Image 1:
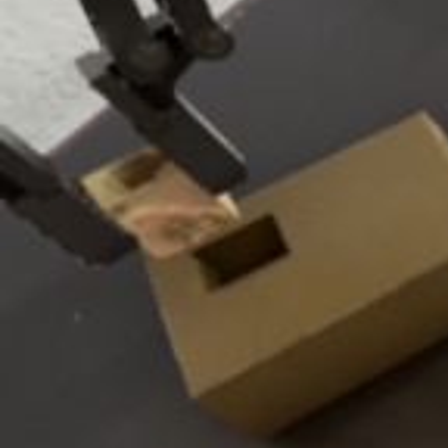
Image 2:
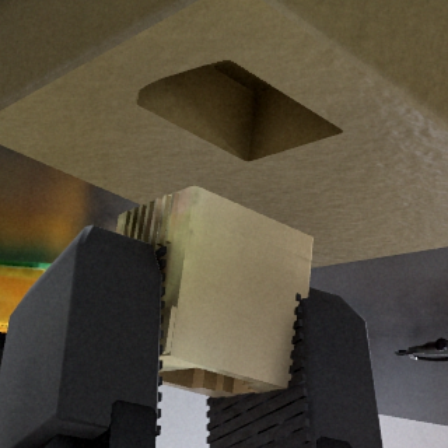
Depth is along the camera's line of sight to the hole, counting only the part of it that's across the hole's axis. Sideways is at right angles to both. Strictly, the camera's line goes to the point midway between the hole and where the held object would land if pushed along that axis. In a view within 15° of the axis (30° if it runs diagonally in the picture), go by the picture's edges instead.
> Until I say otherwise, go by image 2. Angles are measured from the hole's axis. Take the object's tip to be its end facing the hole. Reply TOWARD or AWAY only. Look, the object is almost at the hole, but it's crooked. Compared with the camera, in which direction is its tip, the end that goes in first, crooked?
AWAY
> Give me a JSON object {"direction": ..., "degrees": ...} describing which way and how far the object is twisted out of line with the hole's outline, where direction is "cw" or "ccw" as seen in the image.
{"direction": "ccw", "degrees": 3.4}
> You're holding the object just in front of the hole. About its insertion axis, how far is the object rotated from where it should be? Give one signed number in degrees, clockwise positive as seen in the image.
-3.4°
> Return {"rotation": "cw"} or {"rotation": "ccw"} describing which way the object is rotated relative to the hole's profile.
{"rotation": "ccw"}
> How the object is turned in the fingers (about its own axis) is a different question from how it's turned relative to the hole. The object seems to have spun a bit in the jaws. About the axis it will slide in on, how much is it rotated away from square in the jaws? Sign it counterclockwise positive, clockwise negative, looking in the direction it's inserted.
-9.0°
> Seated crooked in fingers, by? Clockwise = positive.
+9.0°
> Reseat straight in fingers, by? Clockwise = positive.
-9.0°
